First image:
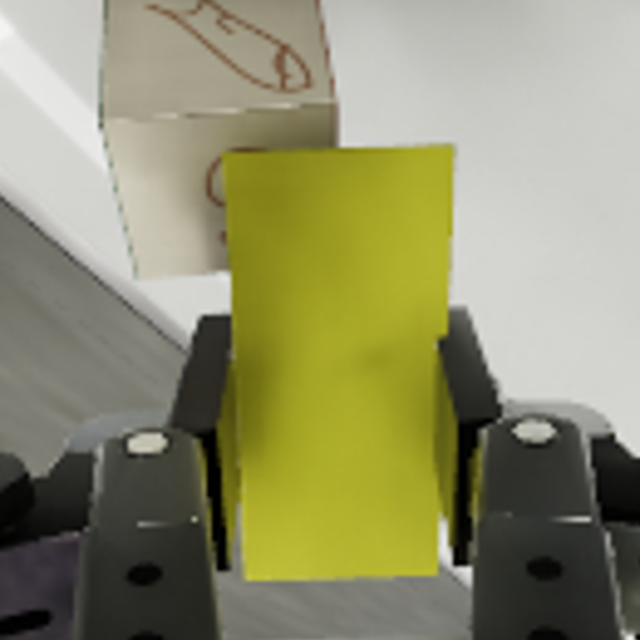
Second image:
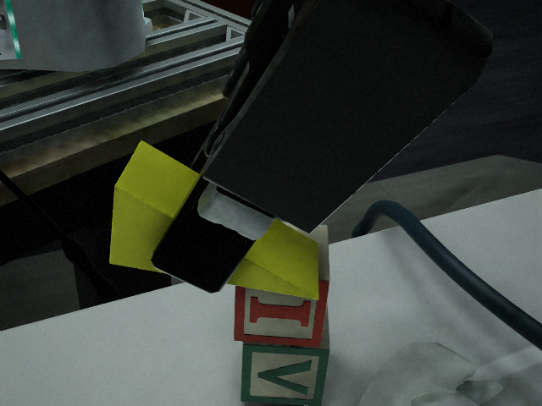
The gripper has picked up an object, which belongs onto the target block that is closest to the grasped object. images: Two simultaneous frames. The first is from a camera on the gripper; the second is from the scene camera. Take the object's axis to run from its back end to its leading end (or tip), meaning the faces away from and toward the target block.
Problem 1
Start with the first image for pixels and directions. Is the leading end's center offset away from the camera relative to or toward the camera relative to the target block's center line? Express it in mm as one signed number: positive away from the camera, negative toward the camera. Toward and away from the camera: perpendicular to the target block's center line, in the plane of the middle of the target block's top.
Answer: 20.0
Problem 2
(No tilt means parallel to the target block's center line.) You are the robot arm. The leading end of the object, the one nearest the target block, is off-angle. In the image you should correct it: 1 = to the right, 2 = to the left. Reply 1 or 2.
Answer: 2
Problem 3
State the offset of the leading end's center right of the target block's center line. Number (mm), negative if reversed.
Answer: 13.5
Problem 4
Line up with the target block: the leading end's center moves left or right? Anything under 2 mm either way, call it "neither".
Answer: Left
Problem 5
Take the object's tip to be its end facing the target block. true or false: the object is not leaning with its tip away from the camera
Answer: false
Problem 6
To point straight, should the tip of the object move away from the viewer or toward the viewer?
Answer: toward
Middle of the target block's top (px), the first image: (229, 199)
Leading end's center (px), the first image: (337, 320)
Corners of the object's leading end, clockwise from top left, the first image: (221, 149), (455, 142), (424, 448), (249, 453)
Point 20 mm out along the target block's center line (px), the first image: (236, 308)
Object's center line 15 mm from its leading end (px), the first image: (342, 394)
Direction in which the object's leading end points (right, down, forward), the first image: [-0.01, -0.74, 0.68]
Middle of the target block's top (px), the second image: (284, 247)
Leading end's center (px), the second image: (220, 253)
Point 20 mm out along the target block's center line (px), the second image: (288, 197)
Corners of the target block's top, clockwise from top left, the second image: (243, 217), (328, 223), (331, 281), (234, 274)
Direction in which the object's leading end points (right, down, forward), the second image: [-0.17, 0.85, 0.50]
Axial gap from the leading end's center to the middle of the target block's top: 6.9 mm
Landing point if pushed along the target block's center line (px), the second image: (220, 270)
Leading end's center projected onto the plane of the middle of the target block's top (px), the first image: (332, 286)
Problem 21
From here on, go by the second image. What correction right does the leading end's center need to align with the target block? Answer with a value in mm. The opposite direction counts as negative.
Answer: 20.1
